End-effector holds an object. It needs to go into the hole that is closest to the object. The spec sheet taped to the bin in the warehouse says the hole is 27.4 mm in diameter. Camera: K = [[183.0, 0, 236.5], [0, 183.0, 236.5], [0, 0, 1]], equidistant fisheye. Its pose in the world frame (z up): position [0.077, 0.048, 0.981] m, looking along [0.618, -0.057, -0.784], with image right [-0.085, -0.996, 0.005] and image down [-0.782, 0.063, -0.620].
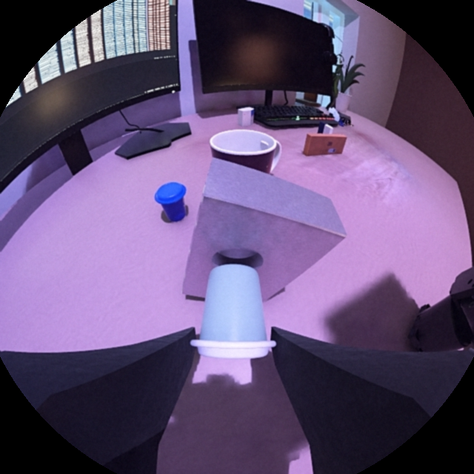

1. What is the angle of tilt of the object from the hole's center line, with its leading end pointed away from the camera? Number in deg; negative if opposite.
-5

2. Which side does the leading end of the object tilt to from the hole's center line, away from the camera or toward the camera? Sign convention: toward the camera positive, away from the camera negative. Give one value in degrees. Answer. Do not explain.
5

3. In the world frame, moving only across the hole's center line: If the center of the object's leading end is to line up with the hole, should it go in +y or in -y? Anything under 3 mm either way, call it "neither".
neither

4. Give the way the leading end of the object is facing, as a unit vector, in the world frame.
[0.99, -0.09, 0.09]

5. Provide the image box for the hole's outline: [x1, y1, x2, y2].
[211, 247, 263, 273]

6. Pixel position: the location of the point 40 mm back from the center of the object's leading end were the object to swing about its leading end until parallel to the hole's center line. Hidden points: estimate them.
(231, 352)

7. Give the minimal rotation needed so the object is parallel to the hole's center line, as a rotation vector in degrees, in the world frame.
[1, 5, -1]

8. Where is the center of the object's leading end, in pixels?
(233, 272)

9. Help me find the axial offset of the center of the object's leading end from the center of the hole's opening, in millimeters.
6.3 mm

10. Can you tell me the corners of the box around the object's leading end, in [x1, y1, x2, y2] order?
[210, 262, 257, 280]

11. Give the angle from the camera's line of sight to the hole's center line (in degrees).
60°

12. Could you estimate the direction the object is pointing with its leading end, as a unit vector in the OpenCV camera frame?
[0.00, -0.84, 0.55]

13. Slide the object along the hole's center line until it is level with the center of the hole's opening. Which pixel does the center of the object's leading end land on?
(234, 262)
